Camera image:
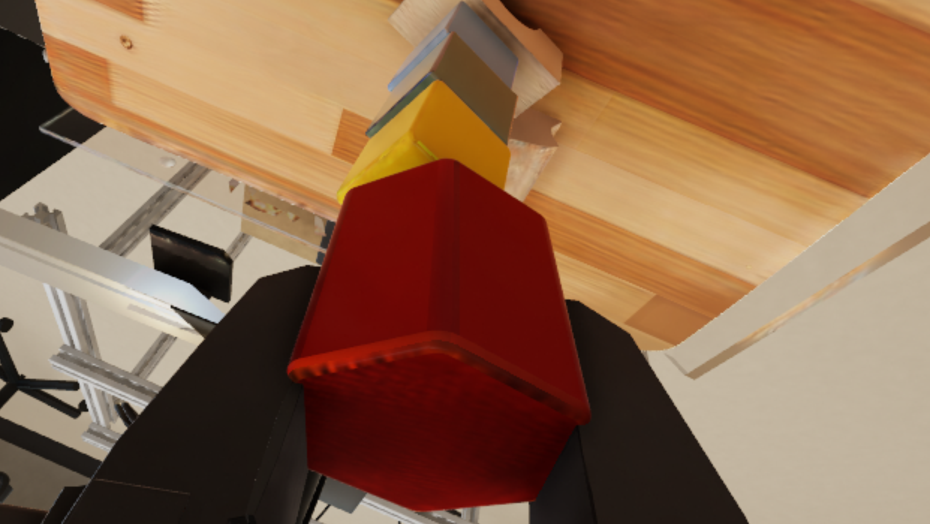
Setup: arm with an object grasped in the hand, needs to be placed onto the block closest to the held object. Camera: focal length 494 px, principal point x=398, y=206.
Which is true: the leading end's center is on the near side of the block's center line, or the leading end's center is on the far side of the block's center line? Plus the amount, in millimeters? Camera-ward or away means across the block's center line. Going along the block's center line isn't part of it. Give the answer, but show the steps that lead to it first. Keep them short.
Leading end at x=437, y=246, block at x=412, y=209
Gap along the axis ≈ 16.5 mm
Pushed straight on, it lands at x=453, y=196
Its miss has a component of 26.6 px to the near side
Scale that way ≈ 3.29 px/mm
Offset = 26.6 / 3.29 = 8.1 mm
Answer: Near side, 8.1 mm

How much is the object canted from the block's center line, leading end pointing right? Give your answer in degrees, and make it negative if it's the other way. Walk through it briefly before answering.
Leading end at x=437, y=246
30 mm back along its center line: x=430, y=375
If it were straight, that would be at x=395, y=377
The difference has a component of 31.0 px right
At about 6.6 px/mm, that's 31.0 / 6.6 = 4.7 mm
Its rear end leans asin(4.7 / 30) = 9° that way, so its leading end points left
Answer: -9

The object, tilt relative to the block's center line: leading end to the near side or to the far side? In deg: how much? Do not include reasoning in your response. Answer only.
Far side, 7°
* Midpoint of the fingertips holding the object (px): x=434, y=323
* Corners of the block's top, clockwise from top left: x=333, y=200, x=410, y=135, x=499, y=219, x=413, y=268
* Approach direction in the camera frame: [0.28, -0.62, 0.73]
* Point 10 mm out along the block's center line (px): x=400, y=237
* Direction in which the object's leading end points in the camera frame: [0.10, -0.58, 0.81]
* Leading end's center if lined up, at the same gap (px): x=392, y=258
